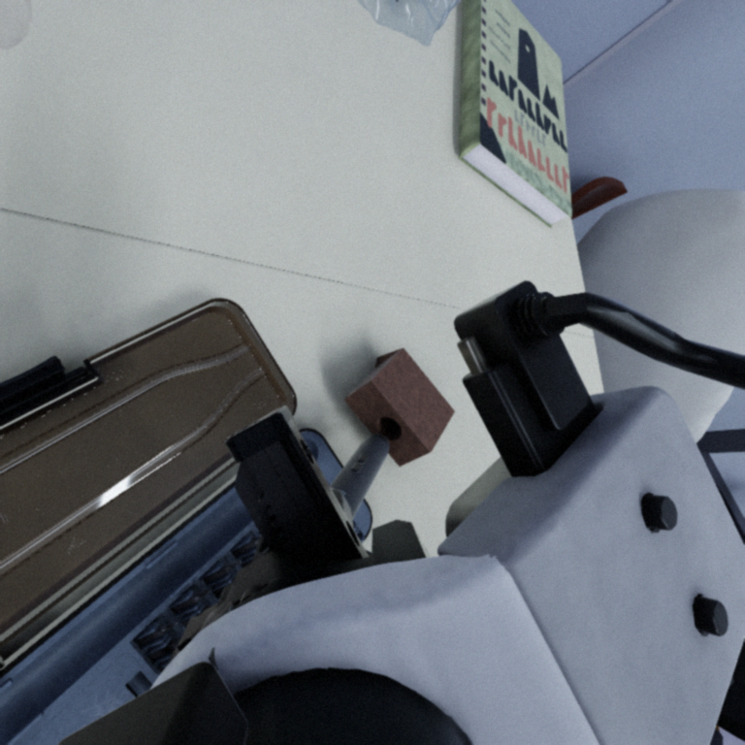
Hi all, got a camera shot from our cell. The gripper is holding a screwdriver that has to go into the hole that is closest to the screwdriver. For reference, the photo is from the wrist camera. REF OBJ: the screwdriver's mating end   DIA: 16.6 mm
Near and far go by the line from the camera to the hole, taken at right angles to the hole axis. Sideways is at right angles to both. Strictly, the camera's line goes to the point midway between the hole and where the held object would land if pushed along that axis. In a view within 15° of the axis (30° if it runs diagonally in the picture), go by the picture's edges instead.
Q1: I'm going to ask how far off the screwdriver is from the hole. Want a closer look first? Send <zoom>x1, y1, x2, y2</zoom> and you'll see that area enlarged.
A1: <zoom>320, 400, 420, 500</zoom>
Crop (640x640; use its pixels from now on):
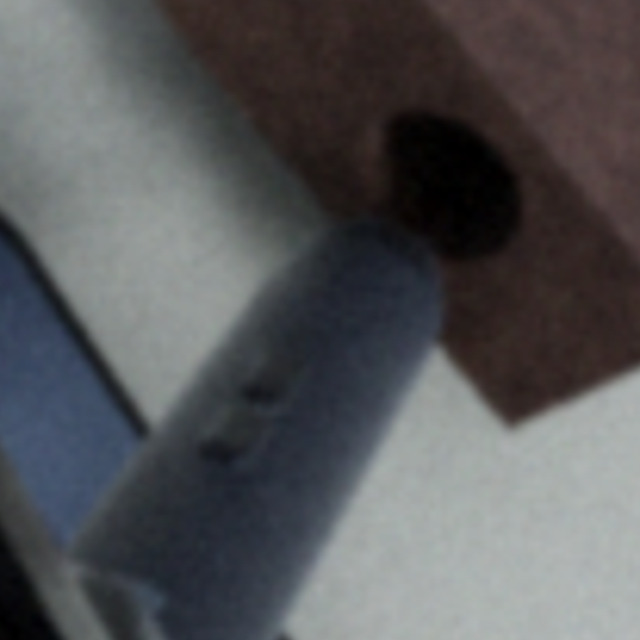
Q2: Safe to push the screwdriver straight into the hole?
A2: No. Tilt the screwdriver's rear end 2 degrees left and 21 degrees away from the camera, pivoting on its leading end. Shift the screwdriver 4.5 mm toward the camera. Then guide it straight in.
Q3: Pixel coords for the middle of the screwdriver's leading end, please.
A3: (409, 222)
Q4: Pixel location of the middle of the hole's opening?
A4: (439, 187)
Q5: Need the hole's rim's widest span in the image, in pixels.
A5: 179
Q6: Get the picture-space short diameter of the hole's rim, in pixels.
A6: 130
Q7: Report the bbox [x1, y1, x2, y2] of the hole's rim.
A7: [359, 111, 522, 261]
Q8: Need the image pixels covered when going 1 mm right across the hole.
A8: 10.2
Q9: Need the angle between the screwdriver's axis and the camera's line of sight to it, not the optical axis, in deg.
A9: 24
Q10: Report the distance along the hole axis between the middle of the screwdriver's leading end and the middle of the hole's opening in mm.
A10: 1.9 mm
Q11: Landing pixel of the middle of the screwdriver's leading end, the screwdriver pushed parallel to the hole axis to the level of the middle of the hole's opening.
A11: (417, 211)
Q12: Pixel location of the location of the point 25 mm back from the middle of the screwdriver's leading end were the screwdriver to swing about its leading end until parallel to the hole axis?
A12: (291, 375)
